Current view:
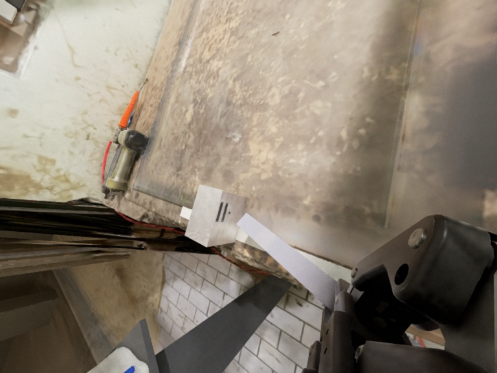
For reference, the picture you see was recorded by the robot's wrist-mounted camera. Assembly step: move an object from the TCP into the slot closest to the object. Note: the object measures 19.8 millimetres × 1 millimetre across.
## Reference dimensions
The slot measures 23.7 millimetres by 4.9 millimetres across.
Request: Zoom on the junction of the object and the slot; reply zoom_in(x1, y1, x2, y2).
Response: zoom_in(190, 160, 300, 270)
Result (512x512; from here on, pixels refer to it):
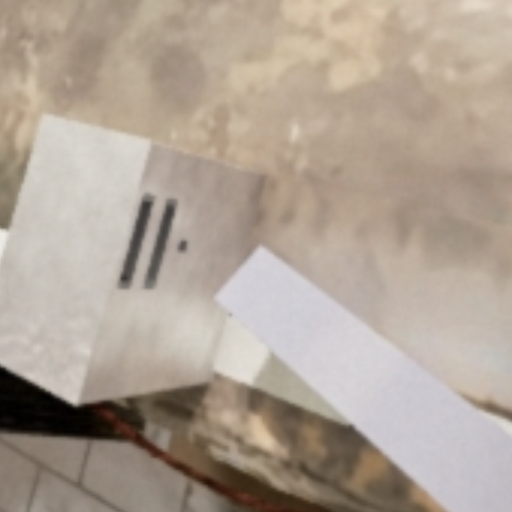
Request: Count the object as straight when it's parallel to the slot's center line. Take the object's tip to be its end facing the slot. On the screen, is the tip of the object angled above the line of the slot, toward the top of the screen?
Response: Yes
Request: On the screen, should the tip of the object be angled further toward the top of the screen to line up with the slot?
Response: No
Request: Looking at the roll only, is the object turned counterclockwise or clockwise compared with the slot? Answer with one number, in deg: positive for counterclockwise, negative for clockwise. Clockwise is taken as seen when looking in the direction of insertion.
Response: -24.7
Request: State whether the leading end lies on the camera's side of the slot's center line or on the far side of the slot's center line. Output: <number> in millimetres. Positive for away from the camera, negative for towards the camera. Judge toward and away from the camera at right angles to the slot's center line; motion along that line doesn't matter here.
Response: 0.0
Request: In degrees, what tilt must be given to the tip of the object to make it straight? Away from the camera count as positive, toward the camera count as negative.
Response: -12.8°
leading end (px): (238, 272)
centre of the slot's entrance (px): (160, 243)
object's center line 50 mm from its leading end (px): (361, 374)
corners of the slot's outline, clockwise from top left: (166, 204), (175, 206), (155, 282), (145, 282)
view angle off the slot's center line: 53.1°
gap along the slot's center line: 29.0 mm
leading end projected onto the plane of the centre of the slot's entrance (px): (160, 245)
